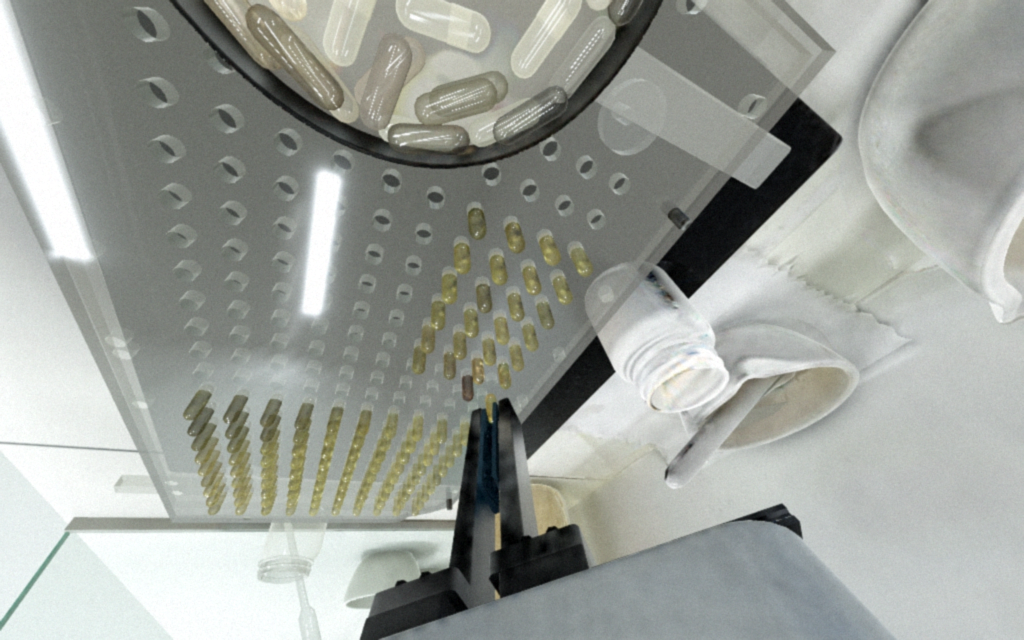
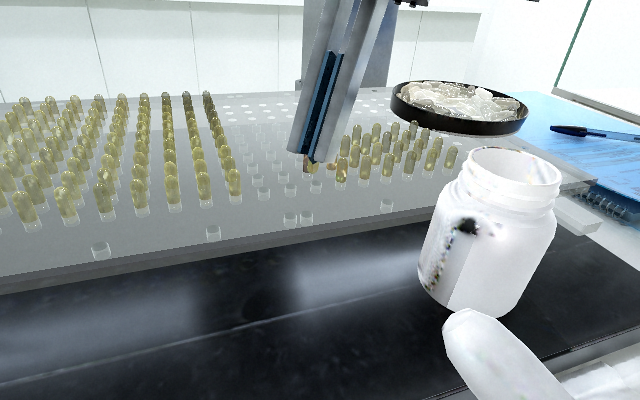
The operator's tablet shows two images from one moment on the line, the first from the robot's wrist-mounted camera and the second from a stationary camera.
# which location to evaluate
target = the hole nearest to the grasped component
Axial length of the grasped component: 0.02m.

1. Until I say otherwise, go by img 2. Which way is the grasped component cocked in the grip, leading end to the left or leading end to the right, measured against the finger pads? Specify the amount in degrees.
Hard to tell from this view: somewhere between 8° left and 21° right. I'd look again from closer, or from another side.
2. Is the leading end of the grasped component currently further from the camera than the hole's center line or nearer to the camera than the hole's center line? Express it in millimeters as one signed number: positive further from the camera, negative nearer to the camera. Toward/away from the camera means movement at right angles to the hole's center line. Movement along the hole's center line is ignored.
0
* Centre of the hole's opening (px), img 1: (492, 383)
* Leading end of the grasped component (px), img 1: (490, 395)
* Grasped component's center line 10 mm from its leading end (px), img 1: (491, 408)
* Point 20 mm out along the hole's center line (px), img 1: (495, 413)
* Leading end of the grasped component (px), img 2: (311, 173)
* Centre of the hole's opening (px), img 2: (316, 183)
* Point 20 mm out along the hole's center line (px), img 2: (318, 151)
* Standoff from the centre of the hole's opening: 6 mm
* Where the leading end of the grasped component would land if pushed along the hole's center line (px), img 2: (311, 183)
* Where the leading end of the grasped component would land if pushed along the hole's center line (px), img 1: (489, 385)
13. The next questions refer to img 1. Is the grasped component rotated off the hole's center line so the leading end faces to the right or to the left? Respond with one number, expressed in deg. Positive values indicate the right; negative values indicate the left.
-1
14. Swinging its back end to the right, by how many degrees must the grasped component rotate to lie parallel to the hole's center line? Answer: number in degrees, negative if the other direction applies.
-1
